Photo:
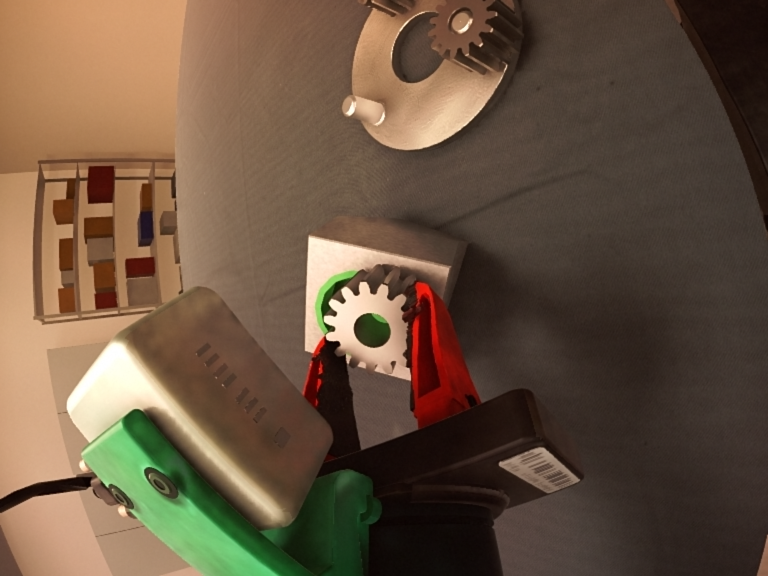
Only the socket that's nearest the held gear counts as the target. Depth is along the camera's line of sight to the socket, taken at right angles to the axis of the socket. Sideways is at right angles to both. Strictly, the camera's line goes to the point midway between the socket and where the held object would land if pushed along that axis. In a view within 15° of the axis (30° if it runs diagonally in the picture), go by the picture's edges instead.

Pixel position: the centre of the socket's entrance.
[361, 318]
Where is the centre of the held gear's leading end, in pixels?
[385, 307]
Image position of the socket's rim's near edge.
[382, 284]
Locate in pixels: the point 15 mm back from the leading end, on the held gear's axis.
[377, 320]
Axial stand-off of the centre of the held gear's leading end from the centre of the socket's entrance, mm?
3.1 mm
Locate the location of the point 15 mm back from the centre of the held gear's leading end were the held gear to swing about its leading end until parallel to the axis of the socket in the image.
[376, 323]
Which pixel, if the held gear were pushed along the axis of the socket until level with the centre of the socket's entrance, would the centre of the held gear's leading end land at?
[387, 304]
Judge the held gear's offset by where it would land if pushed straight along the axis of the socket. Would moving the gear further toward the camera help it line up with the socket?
No
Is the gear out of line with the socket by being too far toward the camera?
Yes
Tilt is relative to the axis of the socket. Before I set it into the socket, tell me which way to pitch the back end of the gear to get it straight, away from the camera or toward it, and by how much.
Away from the camera by 6.5°
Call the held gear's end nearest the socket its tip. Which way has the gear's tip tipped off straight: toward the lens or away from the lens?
Away from the lens, by 6.5°.
